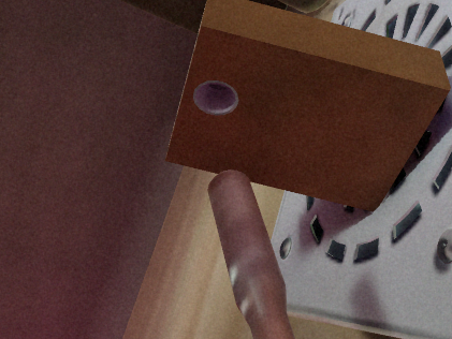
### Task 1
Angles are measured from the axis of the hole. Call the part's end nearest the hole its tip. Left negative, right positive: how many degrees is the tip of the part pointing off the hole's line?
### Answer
-17°
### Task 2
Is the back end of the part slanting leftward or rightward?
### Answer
It slants rightward.
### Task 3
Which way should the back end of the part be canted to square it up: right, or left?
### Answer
It should be canted left.
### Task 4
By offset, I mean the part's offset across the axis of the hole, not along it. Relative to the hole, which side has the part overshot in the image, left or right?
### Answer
Right
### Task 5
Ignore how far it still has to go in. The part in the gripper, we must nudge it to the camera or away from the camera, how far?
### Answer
To the camera, 2.9 mm.
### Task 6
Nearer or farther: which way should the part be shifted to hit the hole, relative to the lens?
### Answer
Nearer
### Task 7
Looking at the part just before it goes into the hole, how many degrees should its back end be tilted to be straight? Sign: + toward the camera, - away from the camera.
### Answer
-7°
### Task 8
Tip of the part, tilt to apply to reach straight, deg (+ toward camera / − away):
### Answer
7°
